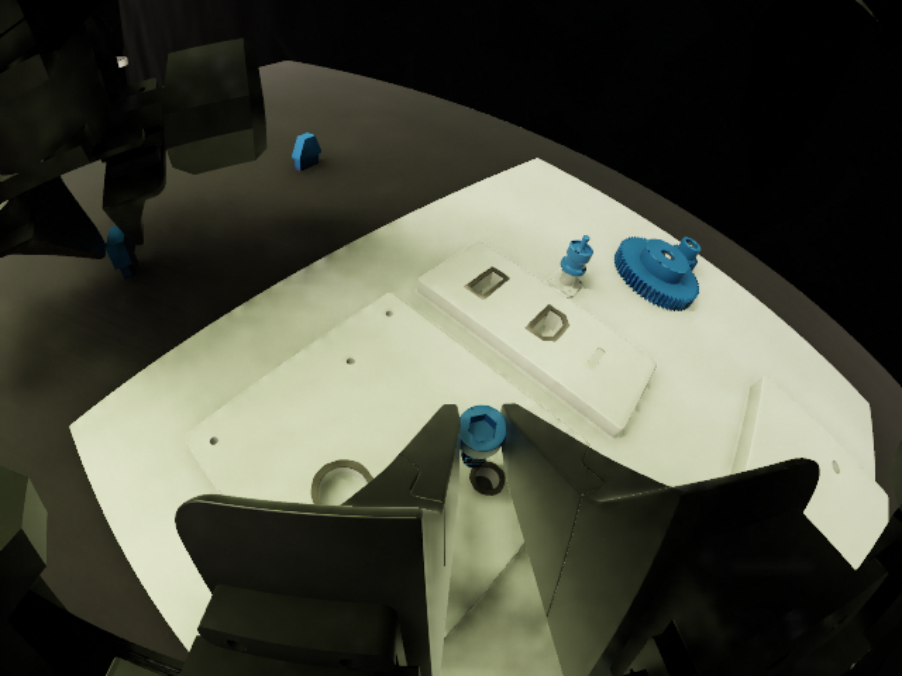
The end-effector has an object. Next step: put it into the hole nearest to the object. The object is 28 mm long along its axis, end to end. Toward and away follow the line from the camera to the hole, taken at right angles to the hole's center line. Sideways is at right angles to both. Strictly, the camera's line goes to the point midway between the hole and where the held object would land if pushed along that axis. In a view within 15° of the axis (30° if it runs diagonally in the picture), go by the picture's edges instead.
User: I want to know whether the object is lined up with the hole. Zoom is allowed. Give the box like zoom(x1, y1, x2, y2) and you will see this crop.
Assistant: zoom(400, 380, 550, 530)
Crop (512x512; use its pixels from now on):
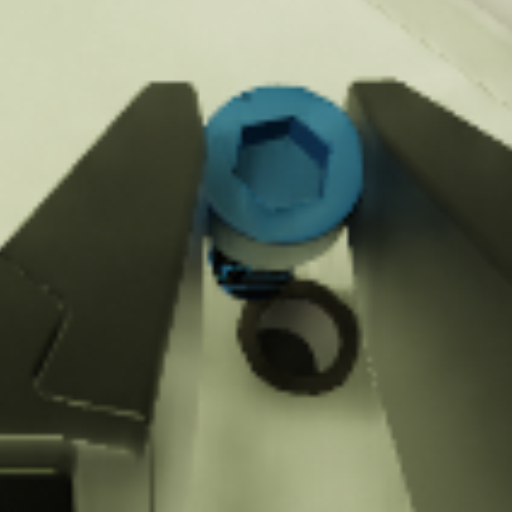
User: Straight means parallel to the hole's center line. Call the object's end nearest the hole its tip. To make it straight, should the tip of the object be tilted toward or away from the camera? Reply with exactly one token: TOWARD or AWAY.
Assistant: TOWARD
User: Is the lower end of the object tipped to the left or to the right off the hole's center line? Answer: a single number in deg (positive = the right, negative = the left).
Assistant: 2
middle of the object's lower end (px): (251, 258)
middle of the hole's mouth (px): (299, 336)
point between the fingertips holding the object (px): (248, 142)
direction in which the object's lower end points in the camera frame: [-0.03, 0.53, 0.85]
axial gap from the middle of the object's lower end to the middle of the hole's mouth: 0.0123 m
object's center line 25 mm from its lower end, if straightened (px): (318, 136)
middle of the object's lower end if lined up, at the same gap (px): (330, 292)
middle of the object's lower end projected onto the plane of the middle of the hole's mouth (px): (226, 304)
